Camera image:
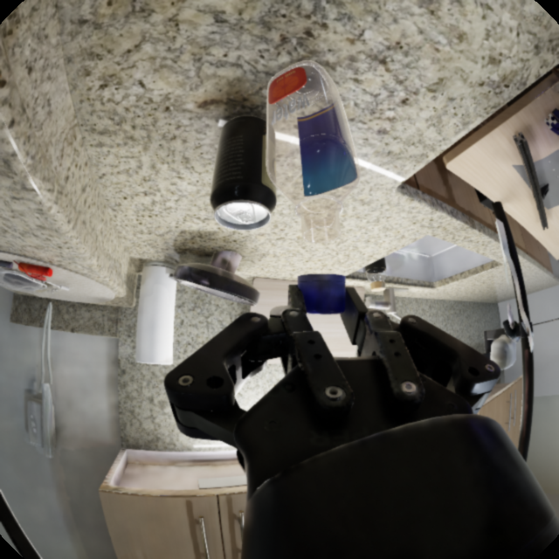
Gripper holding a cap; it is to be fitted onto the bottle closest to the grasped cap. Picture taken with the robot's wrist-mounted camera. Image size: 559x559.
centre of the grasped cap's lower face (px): (321,276)
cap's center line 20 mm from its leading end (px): (321,308)
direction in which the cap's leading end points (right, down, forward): [0.01, -1.00, 0.10]
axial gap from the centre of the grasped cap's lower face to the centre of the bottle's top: 25.1 mm
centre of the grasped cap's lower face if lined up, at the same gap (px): (324,272)
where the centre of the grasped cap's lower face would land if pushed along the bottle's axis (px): (318,240)

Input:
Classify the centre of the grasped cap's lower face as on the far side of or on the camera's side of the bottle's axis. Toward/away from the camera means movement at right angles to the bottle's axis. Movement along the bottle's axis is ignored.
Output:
far side

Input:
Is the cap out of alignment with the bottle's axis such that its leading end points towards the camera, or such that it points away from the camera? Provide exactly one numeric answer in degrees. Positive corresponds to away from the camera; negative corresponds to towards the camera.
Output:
-10

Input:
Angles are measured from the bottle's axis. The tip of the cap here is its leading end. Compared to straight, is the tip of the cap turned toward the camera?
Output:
Yes

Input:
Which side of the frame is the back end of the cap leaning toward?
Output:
Left

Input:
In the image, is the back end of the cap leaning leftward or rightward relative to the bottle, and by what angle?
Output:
Leftward, 4°
